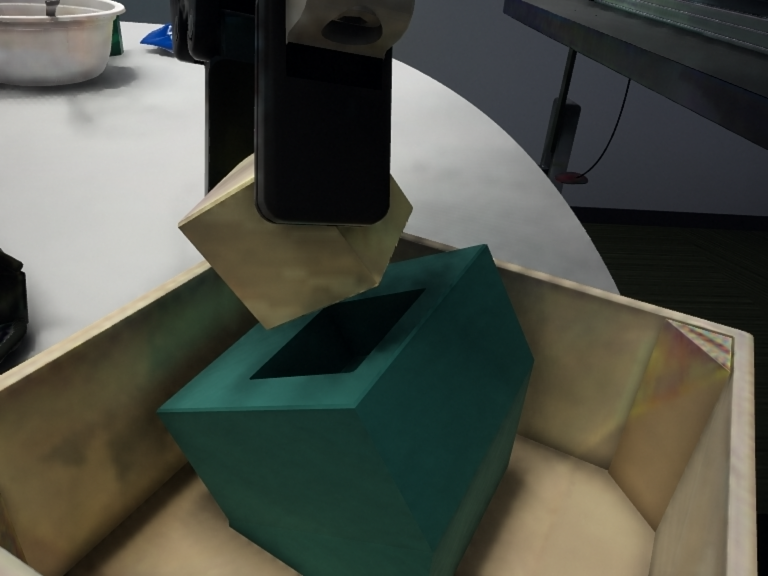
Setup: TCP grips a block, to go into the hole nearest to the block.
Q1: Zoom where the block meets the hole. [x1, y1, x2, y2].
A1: [160, 150, 560, 550]
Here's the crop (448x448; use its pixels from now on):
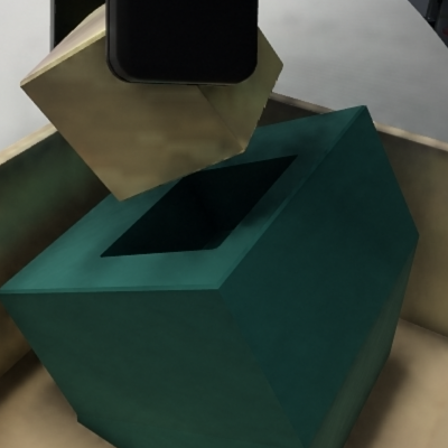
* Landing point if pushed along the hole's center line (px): (238,198)

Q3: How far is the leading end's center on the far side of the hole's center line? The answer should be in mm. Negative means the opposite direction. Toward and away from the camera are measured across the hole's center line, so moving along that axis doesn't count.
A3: -6

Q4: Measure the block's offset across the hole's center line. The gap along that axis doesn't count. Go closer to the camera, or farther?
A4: Farther.

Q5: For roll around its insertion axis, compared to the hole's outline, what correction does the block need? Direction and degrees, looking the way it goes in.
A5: Clockwise 11.1°

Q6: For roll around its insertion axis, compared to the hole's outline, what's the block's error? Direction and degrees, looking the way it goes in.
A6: Counterclockwise 11.1°
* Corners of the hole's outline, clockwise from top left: (97,257), (187,173), (299,154), (217,249)
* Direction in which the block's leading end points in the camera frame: [0.55, 0.74, 0.38]
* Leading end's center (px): (205,132)

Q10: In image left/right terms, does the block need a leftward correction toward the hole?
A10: Yes

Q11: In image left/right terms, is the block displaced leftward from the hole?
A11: No
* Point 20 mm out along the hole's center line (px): (154,118)

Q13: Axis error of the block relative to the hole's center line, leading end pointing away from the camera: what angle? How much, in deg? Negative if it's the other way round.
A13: 3.5

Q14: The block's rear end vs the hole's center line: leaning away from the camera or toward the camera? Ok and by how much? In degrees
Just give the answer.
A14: 3.5° toward
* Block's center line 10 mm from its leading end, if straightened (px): (181,85)
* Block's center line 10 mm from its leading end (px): (173,90)
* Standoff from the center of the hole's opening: 15 mm

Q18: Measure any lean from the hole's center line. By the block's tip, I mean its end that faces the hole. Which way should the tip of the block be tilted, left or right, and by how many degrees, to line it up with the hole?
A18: Left, 10.0 degrees
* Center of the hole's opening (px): (199,205)
